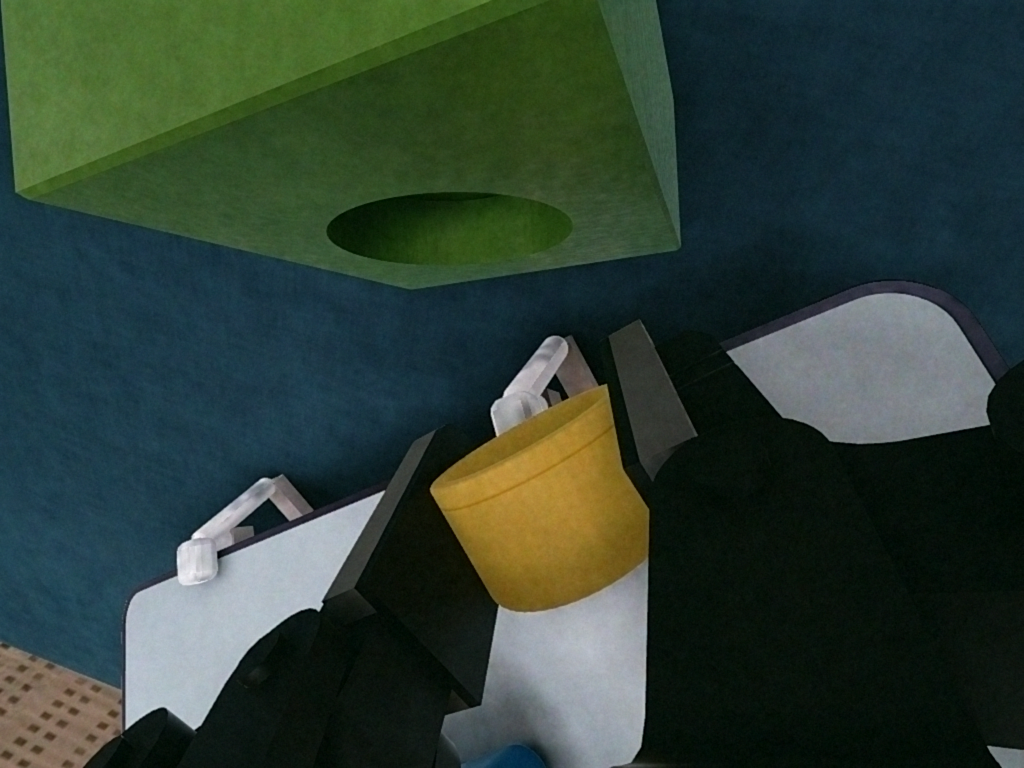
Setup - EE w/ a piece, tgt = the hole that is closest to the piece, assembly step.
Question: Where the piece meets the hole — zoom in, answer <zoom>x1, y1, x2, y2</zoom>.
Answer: <zoom>160, 110, 750, 700</zoom>
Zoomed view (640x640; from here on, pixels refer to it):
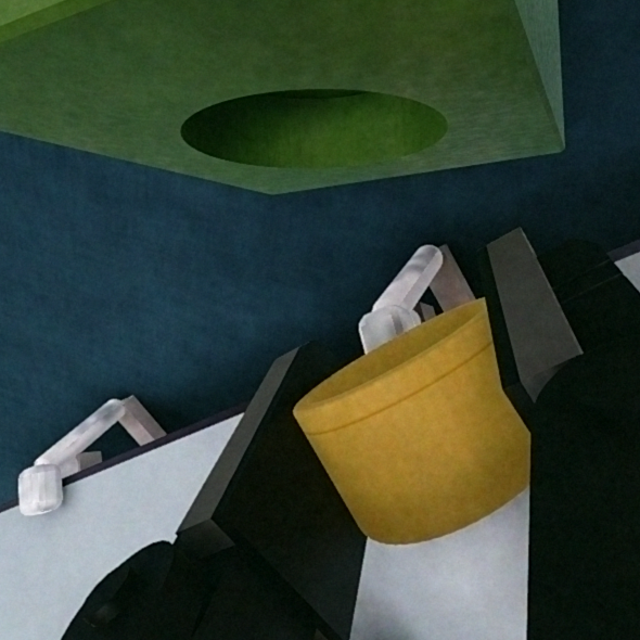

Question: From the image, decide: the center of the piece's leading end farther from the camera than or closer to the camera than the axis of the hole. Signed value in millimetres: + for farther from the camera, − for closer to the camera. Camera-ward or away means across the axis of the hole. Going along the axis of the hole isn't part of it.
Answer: +0.3

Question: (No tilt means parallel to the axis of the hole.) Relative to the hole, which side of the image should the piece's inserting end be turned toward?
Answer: Right

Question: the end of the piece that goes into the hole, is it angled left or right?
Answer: left

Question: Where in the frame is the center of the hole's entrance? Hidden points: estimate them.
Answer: [318, 138]

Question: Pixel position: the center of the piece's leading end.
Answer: [395, 350]

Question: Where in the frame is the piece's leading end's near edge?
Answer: [404, 365]

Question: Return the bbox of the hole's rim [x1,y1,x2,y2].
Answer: [180, 89, 447, 168]

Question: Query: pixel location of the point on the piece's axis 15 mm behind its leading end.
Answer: [449, 448]

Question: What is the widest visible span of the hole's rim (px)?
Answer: 267 px

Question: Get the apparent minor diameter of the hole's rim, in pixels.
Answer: 79 px

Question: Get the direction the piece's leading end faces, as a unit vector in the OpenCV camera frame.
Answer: [-0.48, -0.88, -0.02]

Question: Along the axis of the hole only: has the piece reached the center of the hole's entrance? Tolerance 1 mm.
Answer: No

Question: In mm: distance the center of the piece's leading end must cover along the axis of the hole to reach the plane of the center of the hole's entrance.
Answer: 28.3 mm

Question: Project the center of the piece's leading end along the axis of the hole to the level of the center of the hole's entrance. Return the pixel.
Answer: [382, 136]

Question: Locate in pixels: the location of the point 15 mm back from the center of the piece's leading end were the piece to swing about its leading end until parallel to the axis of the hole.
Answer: [401, 462]

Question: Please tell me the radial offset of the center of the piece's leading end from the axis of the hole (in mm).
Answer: 8.4 mm
